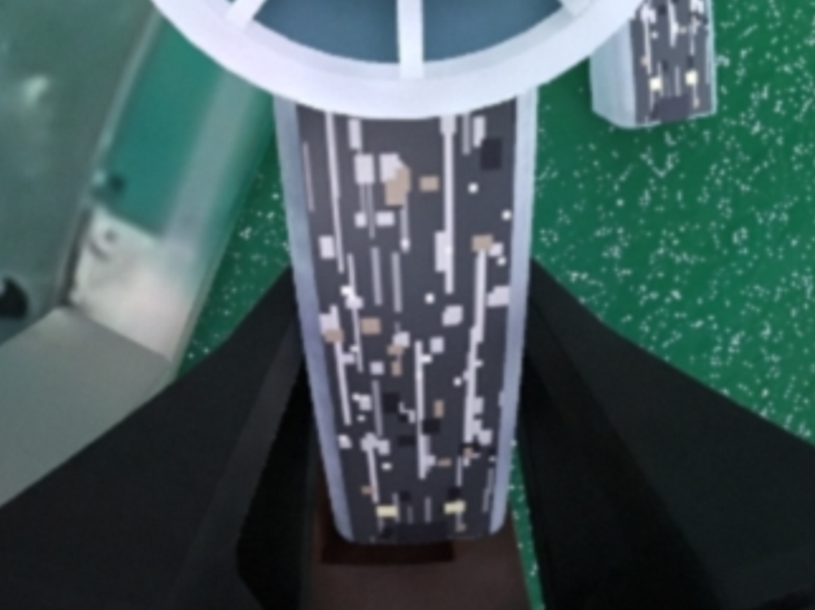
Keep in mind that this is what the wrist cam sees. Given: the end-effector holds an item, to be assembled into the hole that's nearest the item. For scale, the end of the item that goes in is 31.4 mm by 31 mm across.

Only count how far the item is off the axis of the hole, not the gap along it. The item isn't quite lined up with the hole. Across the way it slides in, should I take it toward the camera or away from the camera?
toward

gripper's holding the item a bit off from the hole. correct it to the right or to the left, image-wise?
to the left

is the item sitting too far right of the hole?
yes

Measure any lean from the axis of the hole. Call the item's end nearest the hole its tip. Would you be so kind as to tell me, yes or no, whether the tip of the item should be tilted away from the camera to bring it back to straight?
No
